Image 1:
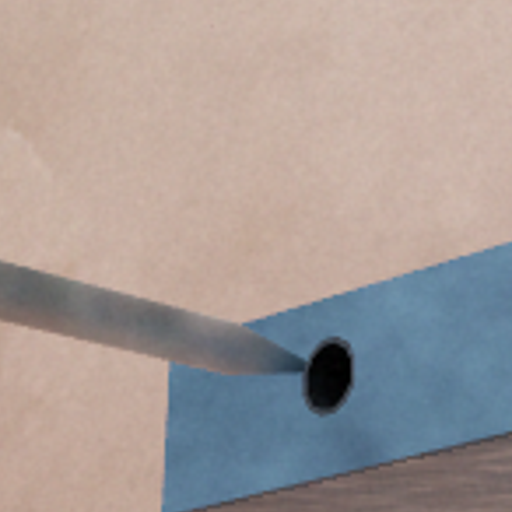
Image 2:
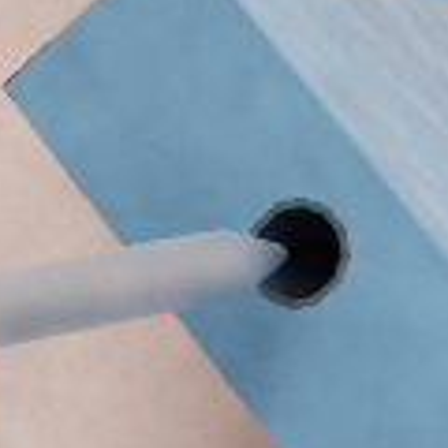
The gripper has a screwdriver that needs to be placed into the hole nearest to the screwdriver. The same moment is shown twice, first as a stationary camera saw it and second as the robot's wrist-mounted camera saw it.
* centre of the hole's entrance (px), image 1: (328, 376)
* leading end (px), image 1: (300, 365)
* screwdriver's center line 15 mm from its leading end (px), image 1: (163, 334)
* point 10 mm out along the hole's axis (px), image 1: (230, 351)
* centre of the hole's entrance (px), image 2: (297, 253)
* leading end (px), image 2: (277, 254)
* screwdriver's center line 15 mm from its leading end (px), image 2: (165, 278)
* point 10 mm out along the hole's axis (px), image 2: (219, 245)
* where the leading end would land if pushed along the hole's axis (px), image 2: (302, 256)
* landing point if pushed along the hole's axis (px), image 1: (331, 373)
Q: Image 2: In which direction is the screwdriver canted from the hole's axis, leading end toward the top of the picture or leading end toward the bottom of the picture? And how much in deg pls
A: up, 7°
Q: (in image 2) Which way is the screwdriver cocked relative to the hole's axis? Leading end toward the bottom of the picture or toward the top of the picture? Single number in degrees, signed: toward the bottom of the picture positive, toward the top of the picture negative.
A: -7
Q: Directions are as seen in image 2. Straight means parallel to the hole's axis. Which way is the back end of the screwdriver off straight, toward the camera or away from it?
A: Toward the camera, by 2°.
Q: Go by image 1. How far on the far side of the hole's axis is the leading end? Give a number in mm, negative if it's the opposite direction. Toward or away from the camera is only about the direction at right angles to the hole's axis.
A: -0.3
